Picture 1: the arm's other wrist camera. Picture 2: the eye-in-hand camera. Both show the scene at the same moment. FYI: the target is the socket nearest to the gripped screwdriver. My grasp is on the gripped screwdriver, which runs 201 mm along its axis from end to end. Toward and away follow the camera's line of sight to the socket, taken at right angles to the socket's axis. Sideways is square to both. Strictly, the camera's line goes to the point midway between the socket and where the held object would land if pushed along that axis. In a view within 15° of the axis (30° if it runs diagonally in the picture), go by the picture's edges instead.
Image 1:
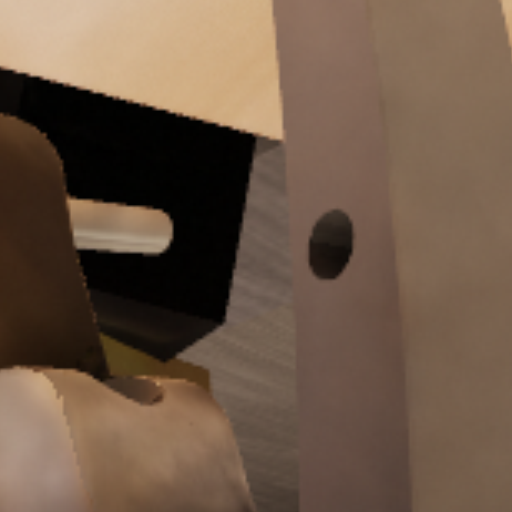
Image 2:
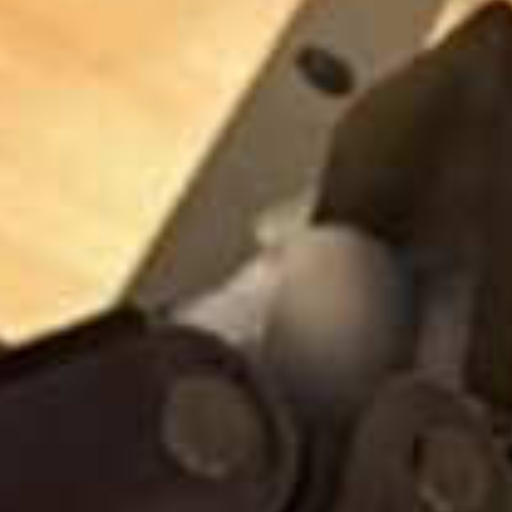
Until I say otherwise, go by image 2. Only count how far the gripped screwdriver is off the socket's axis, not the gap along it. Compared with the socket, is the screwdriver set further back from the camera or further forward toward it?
Further forward

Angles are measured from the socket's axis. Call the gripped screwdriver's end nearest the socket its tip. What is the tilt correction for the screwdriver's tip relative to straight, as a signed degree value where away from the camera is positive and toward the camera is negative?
-10°

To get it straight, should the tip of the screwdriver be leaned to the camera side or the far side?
Lean it 10° to the camera side.

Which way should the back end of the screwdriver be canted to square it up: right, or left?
It should be canted left.
